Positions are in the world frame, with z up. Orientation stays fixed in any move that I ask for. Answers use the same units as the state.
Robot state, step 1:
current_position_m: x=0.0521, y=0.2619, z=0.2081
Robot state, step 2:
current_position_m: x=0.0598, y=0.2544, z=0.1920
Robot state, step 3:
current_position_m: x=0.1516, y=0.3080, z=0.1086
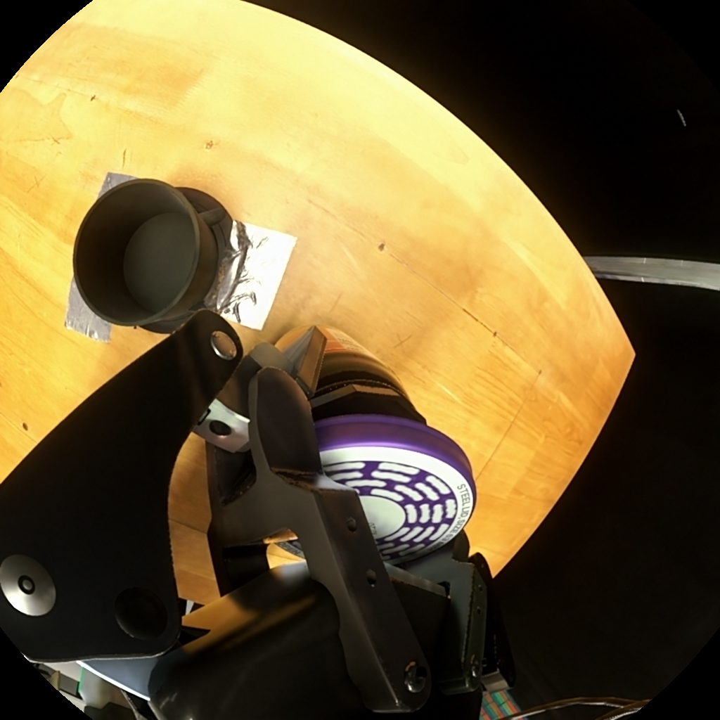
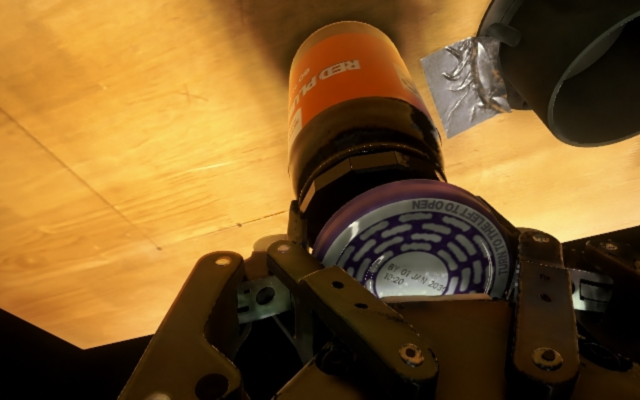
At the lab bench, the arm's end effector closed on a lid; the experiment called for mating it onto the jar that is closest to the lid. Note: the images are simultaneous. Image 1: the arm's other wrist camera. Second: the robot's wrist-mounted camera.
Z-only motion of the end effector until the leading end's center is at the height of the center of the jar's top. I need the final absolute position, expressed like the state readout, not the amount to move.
x=0.1516, y=0.3080, z=0.0860
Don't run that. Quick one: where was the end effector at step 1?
x=0.0521, y=0.2619, z=0.2081
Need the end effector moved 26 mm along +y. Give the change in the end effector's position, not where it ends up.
x=0.0000, y=0.0260, z=0.0000
